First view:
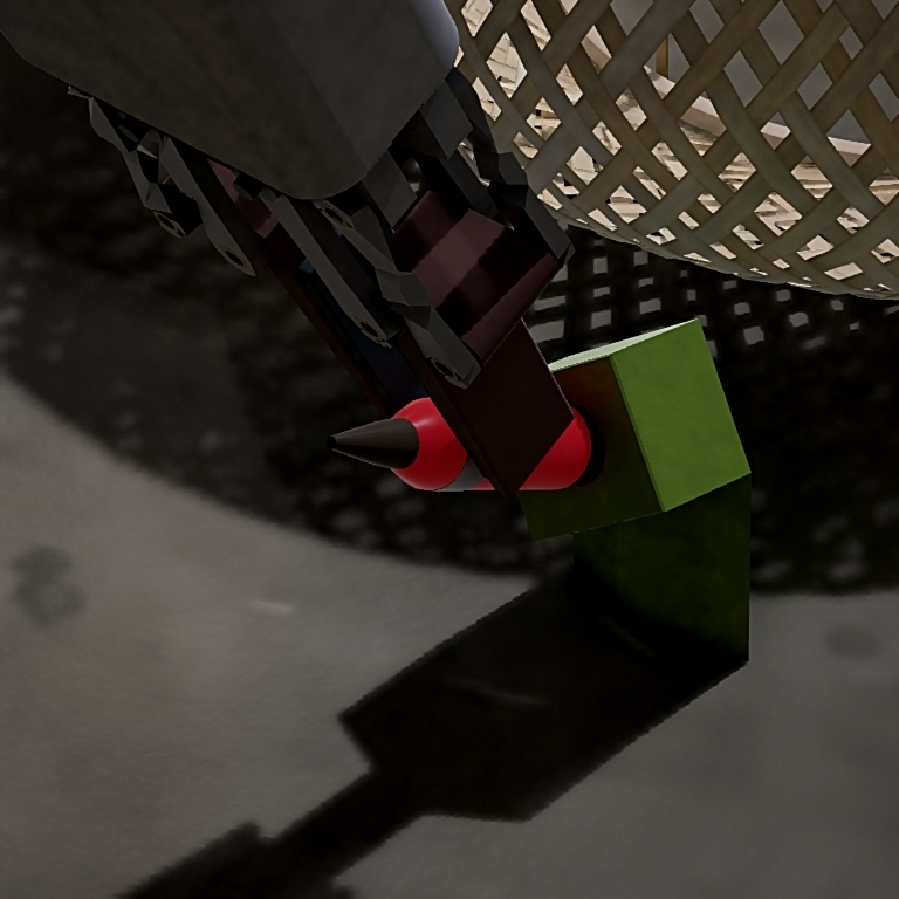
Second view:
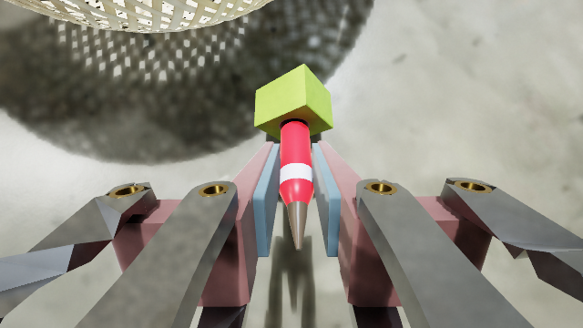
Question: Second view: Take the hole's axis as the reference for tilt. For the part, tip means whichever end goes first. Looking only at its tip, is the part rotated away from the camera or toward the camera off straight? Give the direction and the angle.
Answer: Away from the camera, 18°
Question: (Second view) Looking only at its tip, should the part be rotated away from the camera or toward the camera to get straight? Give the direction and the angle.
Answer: Toward the camera, 18°
